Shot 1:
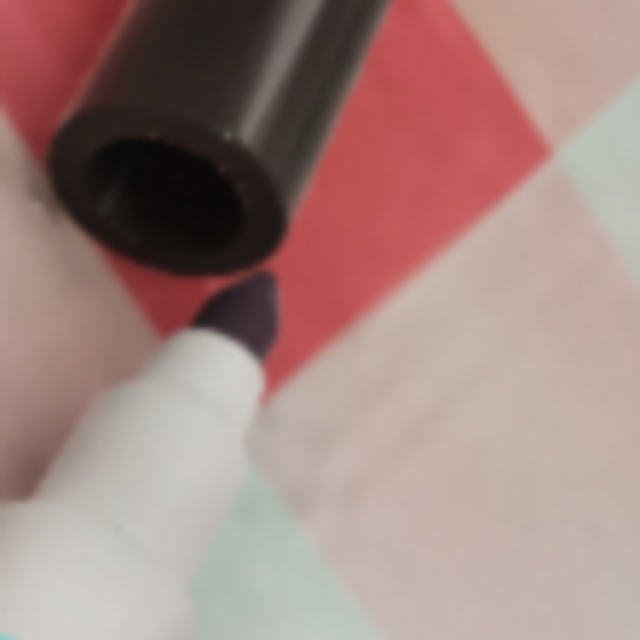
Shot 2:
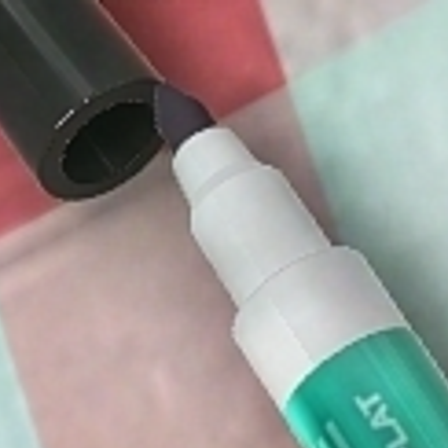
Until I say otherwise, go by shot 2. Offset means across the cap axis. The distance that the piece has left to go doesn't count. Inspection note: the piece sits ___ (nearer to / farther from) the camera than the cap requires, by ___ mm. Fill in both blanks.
Nearer to, 4.0 mm
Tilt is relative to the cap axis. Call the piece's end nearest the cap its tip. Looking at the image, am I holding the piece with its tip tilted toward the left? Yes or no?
No
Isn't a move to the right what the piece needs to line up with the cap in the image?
No
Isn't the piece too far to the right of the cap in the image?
Yes
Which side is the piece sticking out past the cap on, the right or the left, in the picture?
right
